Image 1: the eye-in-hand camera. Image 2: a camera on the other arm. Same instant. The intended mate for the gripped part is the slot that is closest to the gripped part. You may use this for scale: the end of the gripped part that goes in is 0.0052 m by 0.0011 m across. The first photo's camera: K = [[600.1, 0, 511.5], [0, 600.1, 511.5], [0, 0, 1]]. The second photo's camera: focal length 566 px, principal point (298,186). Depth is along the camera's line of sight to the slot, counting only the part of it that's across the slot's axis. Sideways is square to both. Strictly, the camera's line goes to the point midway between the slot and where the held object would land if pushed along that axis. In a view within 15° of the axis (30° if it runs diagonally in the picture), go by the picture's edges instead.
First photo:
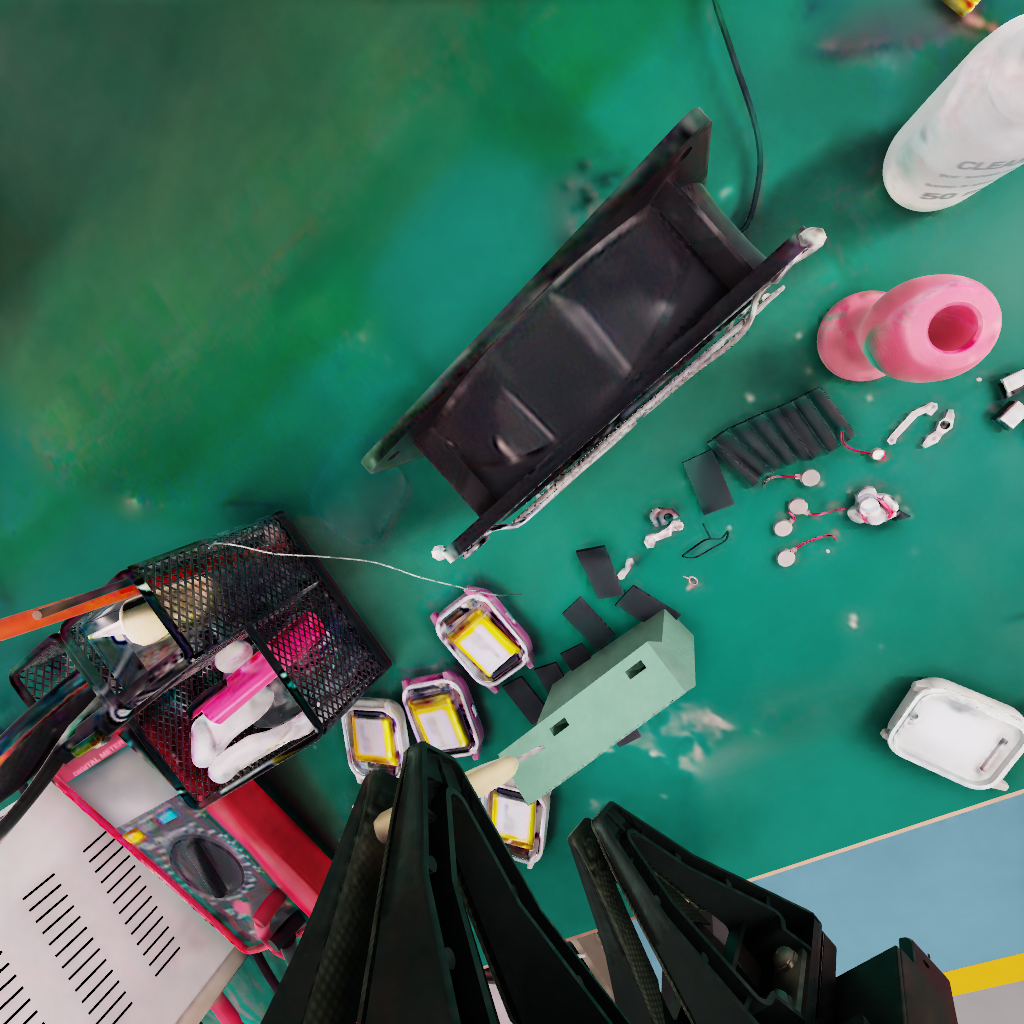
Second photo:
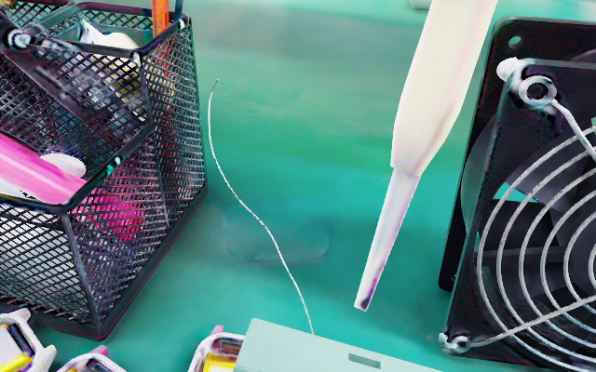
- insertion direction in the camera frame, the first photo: [0.38, 0.20, 0.90]
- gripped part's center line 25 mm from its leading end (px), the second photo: (397,197)

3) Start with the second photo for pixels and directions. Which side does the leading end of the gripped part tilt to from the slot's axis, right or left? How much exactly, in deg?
1 deg left

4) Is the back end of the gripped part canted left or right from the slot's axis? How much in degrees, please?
1 deg right
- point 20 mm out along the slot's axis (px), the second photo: (391,278)
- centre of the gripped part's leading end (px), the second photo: (360,308)

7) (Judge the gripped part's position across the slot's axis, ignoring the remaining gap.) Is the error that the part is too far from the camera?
No

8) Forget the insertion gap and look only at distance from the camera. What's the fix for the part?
Move it away from the camera.
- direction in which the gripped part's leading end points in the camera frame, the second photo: [-0.27, 0.93, 0.26]
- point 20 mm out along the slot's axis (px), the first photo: (540,734)
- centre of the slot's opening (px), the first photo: (559,727)
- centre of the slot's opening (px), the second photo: (364,361)
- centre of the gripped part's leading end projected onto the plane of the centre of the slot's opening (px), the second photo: (343,362)

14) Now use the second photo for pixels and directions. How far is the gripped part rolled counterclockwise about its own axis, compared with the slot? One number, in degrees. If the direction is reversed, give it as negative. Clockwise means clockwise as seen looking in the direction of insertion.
-16
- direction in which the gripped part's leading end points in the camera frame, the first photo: [0.35, 0.19, 0.91]

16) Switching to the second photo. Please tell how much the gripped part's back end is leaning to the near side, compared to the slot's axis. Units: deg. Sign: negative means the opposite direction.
1

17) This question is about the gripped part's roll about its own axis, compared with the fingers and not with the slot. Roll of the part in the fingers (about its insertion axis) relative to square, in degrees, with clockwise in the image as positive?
13°

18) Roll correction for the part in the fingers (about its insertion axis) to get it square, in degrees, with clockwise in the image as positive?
-13°
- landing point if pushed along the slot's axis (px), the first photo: (553,741)
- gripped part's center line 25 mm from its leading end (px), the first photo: (516,760)
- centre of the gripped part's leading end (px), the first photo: (541,747)
